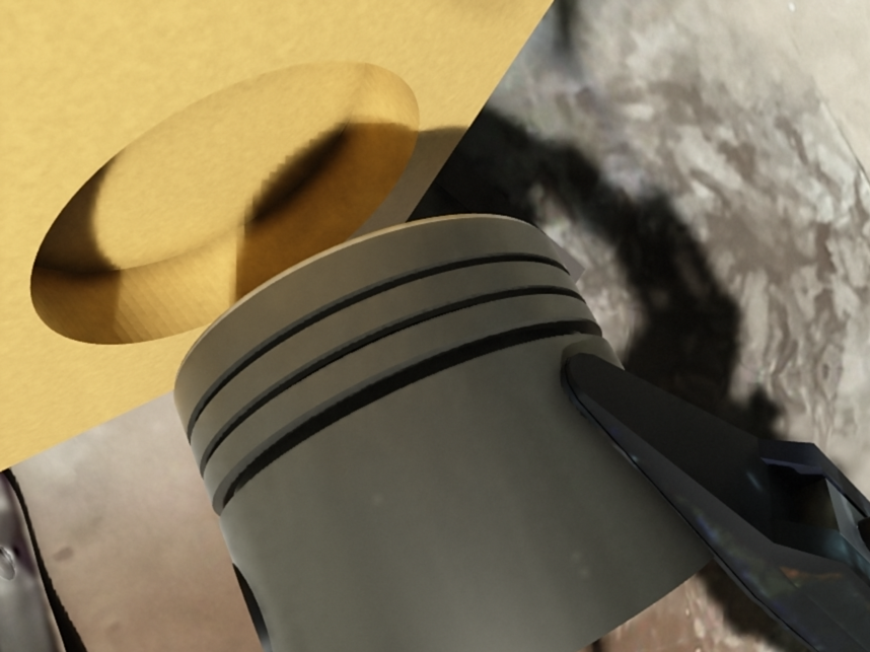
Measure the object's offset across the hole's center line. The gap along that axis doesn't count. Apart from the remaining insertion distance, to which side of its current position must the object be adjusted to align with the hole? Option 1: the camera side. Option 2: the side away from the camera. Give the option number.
1
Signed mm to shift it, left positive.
5 mm
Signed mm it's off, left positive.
-5 mm
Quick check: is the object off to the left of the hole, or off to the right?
It's off to the right.
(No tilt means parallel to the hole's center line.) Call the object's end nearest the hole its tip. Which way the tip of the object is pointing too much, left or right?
It points too much to the right.
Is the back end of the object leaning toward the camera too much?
Yes
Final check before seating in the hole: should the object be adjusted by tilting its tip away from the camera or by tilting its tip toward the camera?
It should be adjusted by tilting its tip 13° toward the camera.
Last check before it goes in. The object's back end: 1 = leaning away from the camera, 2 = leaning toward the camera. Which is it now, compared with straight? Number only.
2
